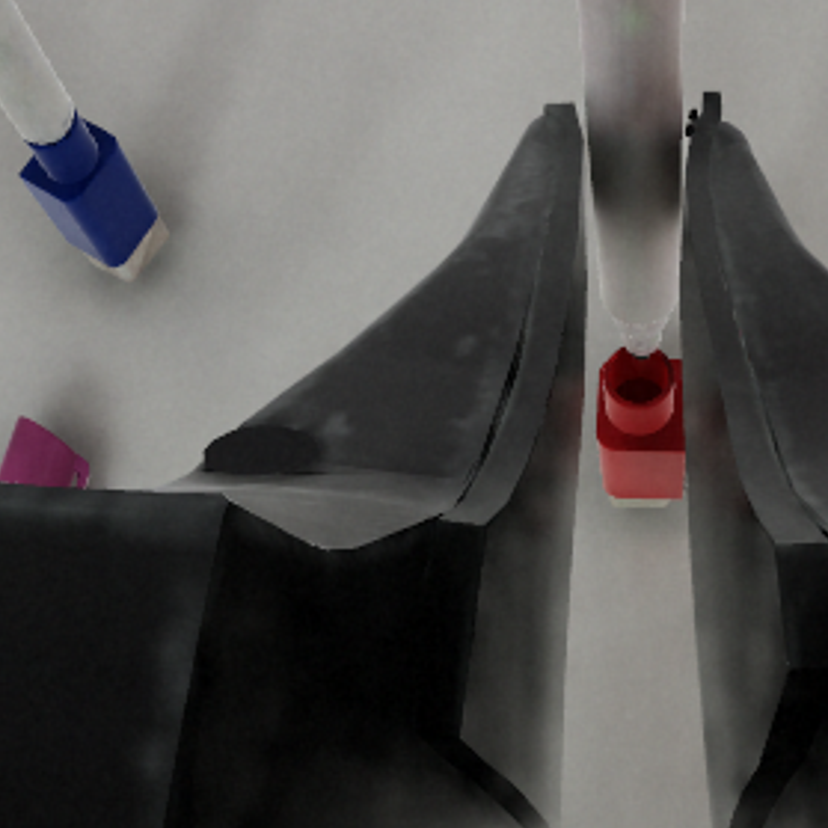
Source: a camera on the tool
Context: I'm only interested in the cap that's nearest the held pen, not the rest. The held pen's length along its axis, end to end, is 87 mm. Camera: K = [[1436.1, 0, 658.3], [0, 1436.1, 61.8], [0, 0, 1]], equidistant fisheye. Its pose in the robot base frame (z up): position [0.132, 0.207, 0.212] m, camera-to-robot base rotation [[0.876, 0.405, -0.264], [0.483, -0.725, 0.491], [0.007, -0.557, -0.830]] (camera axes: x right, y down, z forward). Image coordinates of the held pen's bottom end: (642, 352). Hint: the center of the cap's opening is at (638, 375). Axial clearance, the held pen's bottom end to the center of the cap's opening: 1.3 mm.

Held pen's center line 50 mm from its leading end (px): (634, 115)
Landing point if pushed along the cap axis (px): (642, 356)
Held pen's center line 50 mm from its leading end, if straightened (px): (640, 153)
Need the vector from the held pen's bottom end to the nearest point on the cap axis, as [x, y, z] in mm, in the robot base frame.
[0.9, -2.5, 0.0]
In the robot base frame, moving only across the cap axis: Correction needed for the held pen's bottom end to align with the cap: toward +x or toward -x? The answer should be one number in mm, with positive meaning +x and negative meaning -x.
0.9
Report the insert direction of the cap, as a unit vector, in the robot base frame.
[0.00, 0.00, -1.00]
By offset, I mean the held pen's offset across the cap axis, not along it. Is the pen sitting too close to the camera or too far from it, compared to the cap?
Too far
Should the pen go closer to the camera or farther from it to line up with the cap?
Closer
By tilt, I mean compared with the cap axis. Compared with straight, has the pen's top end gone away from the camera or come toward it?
Away
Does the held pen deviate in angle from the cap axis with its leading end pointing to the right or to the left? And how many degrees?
Right, 1°
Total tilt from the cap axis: 5°
